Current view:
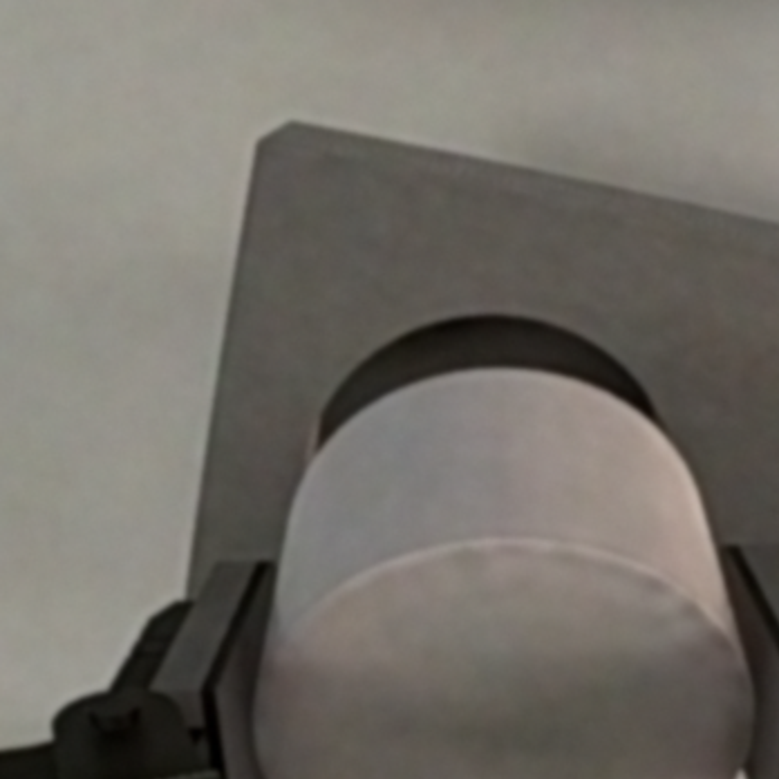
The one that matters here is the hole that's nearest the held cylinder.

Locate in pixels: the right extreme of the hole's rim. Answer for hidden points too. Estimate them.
(676, 484)
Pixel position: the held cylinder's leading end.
(496, 549)
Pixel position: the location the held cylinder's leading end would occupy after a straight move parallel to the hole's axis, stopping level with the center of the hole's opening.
(490, 461)
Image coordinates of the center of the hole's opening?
(489, 497)
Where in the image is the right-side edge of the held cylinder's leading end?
(702, 536)
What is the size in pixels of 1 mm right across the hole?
6.4
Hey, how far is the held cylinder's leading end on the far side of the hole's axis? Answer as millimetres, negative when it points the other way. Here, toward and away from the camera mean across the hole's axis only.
-6.0
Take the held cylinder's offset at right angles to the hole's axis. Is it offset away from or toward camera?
Toward
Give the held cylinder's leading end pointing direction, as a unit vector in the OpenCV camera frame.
[0.00, -0.45, 0.90]
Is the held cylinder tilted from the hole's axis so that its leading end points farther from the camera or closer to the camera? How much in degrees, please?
12° closer
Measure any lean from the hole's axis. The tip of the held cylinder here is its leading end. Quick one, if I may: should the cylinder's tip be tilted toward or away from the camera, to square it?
Away
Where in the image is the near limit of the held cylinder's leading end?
(484, 364)
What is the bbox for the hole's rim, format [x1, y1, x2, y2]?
[302, 313, 675, 662]
